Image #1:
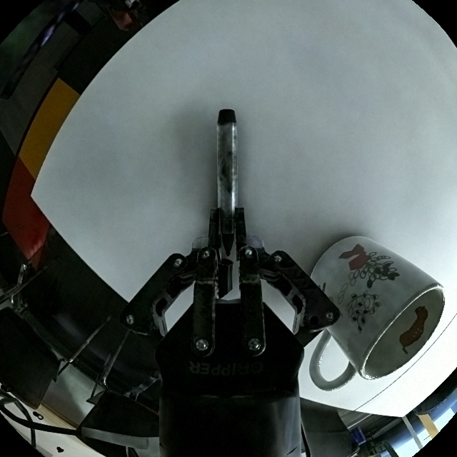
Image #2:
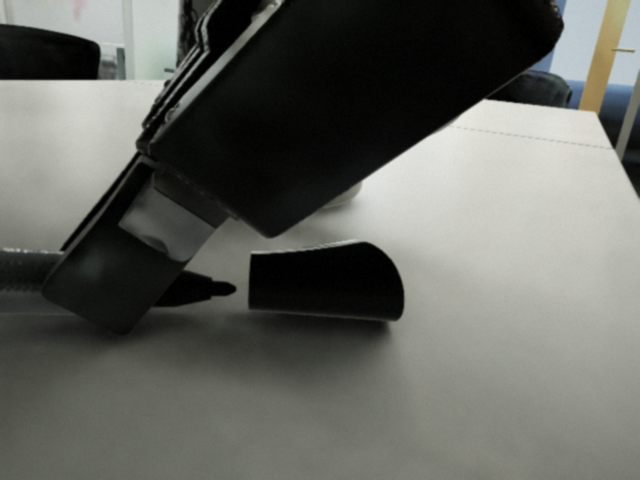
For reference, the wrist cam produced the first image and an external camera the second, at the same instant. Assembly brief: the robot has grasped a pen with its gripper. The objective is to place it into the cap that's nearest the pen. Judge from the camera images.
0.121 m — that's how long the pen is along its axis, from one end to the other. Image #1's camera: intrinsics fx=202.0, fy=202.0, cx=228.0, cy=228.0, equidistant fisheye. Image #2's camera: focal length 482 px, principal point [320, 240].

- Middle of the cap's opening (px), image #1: [224, 261]
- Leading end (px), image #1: [228, 256]
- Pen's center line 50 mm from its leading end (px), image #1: [227, 199]
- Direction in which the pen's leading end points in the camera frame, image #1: [0.01, 0.95, 0.32]
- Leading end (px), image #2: [236, 289]
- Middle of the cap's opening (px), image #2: [250, 280]
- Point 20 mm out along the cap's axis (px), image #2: [173, 278]
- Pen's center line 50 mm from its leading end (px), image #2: [27, 281]
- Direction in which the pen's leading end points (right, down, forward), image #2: [0.95, 0.07, 0.31]
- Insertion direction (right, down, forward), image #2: [1.00, 0.04, 0.09]
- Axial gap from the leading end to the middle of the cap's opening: 3.8 mm
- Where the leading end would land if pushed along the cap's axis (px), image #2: [250, 289]
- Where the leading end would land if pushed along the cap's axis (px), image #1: [227, 260]
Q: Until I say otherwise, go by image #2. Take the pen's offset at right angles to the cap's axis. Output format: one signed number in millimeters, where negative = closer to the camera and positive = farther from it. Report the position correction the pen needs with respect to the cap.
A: -3.8
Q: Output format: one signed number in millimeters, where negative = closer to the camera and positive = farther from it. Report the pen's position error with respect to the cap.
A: 3.8
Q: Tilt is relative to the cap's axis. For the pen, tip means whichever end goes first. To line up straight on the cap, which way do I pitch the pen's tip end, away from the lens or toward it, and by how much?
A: Toward the lens, 12.7°
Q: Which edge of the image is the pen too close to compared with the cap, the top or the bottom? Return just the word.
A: bottom
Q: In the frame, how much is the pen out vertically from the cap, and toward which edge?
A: 2.4 mm, toward the bottom edge
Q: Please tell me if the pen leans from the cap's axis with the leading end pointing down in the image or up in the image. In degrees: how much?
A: Down, 0.5°
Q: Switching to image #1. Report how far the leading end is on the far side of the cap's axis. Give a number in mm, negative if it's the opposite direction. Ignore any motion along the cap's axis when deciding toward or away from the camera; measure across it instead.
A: 4.0
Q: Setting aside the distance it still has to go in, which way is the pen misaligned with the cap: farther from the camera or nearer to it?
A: Farther
